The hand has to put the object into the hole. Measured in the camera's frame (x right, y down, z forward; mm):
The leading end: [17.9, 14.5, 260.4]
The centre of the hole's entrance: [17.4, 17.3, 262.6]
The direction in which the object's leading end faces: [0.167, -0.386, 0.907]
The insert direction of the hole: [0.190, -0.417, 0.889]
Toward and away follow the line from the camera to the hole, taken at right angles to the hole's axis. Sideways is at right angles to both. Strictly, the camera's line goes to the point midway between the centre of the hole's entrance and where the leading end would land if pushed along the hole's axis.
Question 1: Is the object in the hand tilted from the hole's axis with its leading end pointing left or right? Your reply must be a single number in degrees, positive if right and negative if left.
-1
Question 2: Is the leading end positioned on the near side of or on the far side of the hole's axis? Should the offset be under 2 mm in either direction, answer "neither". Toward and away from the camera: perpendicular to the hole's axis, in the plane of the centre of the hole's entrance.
near side
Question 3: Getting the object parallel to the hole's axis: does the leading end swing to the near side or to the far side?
near side
